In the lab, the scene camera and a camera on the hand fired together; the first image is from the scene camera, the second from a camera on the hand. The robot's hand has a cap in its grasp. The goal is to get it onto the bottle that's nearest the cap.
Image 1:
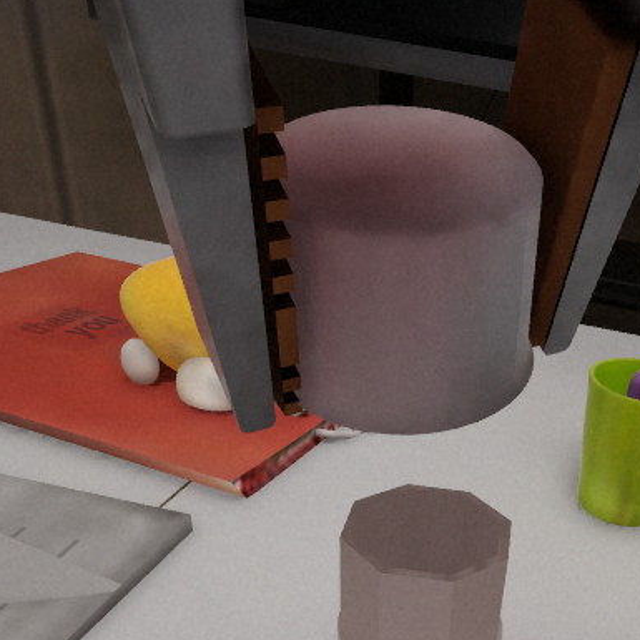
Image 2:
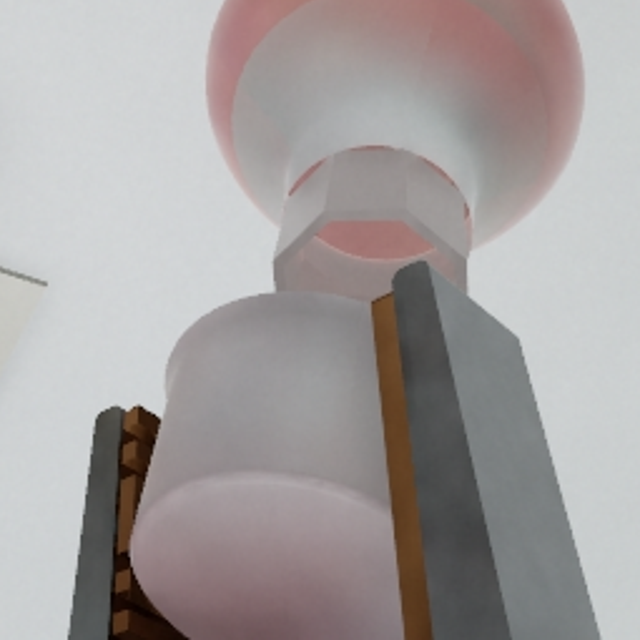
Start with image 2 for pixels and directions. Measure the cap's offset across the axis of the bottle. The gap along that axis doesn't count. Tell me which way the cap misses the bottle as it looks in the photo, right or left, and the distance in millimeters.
Left, 4.5 millimeters
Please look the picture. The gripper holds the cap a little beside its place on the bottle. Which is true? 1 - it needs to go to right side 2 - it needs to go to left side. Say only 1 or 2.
1
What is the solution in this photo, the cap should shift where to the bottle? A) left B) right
B
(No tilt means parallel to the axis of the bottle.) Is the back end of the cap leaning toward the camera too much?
No
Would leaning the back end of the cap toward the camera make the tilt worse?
No
